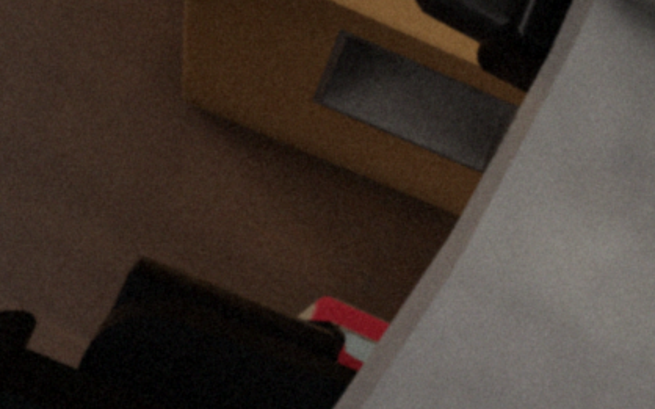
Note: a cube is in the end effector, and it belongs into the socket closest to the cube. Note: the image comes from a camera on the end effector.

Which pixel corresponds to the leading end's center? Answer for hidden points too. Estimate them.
(375, 345)
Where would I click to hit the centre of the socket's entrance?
(421, 110)
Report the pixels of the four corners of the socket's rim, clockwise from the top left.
(348, 36), (538, 119), (481, 170), (320, 102)
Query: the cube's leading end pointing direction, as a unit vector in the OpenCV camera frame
[0.31, -0.86, 0.42]
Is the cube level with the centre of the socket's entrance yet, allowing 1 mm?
no
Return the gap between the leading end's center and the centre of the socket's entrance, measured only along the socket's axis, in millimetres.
37 mm
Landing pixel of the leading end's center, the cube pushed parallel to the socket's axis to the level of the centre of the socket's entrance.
(444, 158)
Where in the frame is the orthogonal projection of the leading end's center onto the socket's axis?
(343, 314)
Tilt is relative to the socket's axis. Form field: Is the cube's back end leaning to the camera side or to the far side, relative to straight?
The back end leans 8° to the camera side.
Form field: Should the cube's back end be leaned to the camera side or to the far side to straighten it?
The back end should be leaned 8° to the far side.
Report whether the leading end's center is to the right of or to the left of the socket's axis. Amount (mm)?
right, 7 mm
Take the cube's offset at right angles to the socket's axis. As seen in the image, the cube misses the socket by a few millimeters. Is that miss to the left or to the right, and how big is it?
To the right, 7 mm
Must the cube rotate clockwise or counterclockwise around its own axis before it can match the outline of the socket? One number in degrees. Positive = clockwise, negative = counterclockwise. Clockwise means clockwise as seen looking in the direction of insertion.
-5
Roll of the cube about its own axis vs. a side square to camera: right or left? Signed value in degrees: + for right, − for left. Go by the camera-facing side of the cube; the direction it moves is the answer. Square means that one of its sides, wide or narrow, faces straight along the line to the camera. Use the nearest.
13
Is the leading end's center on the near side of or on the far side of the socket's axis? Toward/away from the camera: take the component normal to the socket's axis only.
far side
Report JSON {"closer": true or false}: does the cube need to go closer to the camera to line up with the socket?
{"closer": true}
